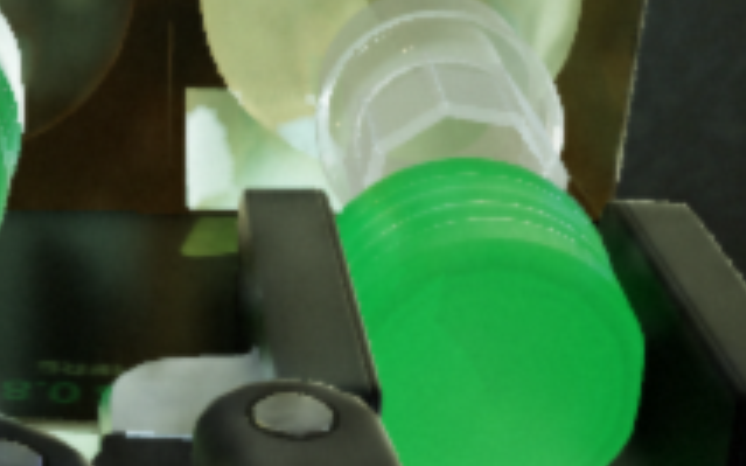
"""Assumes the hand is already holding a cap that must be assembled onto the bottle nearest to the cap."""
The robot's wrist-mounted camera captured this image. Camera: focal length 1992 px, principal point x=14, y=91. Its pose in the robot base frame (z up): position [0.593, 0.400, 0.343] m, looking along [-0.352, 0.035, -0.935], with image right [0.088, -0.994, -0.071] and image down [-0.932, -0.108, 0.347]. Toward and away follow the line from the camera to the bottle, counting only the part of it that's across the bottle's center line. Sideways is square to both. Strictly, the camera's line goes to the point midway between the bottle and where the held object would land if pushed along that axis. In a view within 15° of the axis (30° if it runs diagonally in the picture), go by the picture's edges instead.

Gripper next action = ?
Move the cap 3.2 mm to the right and 2.5 mm away from the viewer. Then guide it straight on.
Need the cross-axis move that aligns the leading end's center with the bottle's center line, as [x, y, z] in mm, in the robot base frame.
[-0.9, -3.9, 0.0]
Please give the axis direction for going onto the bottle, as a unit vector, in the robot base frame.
[0.00, 0.00, -1.00]
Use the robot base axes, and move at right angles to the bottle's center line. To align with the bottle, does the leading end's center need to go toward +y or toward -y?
-y
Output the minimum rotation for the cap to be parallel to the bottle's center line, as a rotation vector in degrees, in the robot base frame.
[-1, 1, 0]
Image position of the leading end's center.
x=452, y=284
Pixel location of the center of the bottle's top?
x=461, y=198
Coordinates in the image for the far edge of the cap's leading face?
x=492, y=404
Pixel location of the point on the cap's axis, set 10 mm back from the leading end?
x=471, y=341
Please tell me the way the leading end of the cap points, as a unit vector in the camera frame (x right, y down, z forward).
[0.05, -0.37, 0.93]
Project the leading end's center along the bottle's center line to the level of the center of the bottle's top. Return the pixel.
x=422, y=185
